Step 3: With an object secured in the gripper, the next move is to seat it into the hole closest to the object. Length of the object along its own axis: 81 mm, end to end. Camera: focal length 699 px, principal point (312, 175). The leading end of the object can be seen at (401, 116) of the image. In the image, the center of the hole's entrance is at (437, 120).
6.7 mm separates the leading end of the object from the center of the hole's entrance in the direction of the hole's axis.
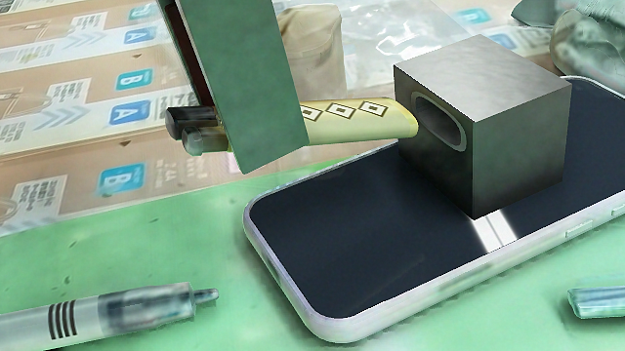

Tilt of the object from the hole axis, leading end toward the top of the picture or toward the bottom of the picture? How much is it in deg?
14° down
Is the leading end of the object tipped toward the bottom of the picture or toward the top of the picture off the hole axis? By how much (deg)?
14° down
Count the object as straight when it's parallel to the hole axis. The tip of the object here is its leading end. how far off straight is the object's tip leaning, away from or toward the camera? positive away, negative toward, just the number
+10°
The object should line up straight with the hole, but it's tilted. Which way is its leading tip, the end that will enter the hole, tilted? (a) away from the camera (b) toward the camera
a
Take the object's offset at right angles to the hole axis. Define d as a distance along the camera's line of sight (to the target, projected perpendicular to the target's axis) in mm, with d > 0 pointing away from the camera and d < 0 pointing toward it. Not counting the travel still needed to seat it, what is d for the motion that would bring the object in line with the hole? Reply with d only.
-11.1
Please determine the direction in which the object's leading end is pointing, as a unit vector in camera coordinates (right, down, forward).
[0.89, -0.10, 0.44]
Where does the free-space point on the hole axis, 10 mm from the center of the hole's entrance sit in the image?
(412, 130)
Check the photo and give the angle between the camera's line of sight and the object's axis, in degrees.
56
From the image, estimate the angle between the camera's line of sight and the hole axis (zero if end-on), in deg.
62
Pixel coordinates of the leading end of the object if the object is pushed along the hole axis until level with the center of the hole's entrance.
(417, 110)
